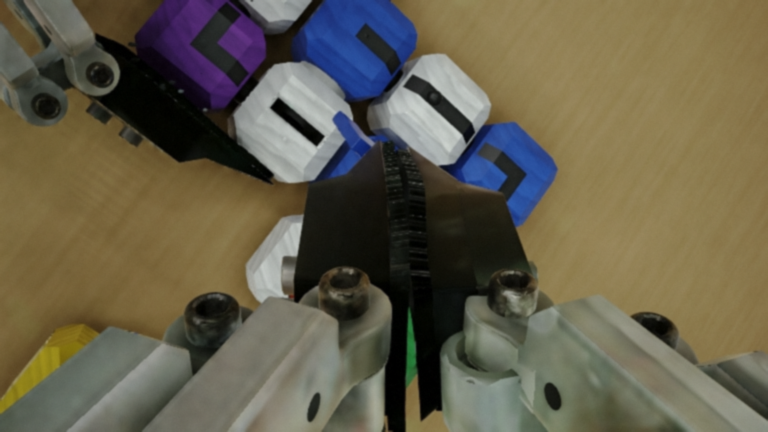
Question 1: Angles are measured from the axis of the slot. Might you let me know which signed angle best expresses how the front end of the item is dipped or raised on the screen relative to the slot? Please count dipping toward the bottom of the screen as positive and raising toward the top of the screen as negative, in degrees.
-20.2°
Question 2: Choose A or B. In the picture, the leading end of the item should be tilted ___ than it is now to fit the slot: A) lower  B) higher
A
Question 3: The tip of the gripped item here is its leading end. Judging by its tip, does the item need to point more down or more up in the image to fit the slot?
down
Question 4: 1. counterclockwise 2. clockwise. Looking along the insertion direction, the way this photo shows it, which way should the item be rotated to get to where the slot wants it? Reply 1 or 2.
2
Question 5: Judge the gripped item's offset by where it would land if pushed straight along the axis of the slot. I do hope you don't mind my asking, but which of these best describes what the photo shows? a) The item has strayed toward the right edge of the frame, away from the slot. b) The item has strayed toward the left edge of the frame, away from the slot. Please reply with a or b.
a
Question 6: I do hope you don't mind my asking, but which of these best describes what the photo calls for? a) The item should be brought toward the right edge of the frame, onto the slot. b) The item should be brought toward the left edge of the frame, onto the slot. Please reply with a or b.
b
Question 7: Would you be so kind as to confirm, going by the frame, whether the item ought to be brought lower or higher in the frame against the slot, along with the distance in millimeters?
Higher, 3.8 mm
